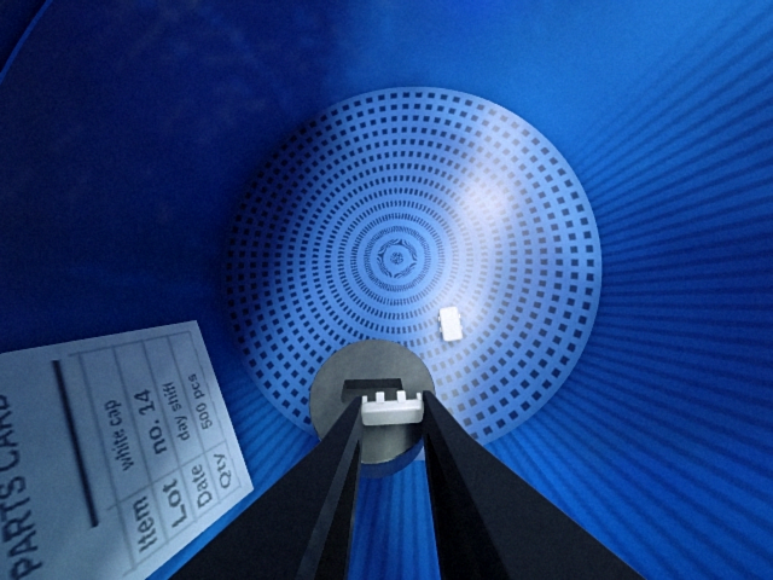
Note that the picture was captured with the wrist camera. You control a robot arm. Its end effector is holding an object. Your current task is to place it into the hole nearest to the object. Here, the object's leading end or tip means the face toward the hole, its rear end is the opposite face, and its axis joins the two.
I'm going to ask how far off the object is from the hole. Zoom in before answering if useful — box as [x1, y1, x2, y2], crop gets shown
[280, 310, 500, 530]
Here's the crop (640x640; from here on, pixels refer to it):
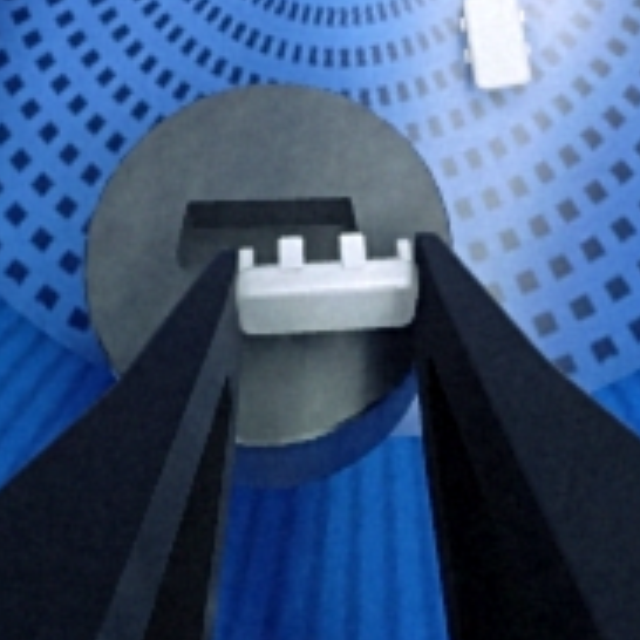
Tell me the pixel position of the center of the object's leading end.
[326, 309]
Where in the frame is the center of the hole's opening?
[268, 231]
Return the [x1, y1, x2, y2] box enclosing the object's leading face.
[249, 285, 403, 337]
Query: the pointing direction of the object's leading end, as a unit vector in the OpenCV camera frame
[0.01, 0.73, 0.68]
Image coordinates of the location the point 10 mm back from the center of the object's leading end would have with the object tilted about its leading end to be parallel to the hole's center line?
[326, 280]
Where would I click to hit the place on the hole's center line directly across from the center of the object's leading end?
[268, 223]
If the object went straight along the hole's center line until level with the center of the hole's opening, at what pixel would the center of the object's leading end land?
[325, 317]
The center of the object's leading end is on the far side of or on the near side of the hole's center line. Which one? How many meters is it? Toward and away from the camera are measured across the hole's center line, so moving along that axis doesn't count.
0.0133 m to the near side
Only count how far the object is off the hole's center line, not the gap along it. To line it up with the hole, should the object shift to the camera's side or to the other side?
the other side
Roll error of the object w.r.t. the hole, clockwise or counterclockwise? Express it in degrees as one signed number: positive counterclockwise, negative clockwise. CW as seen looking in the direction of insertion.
+1.4
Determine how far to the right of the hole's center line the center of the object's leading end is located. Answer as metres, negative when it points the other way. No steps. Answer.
+0.0080
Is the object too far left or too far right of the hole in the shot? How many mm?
Right, 8.0 mm
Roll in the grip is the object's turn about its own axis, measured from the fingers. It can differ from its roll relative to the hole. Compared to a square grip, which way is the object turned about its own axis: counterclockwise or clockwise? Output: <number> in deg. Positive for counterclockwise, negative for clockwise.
+3.5
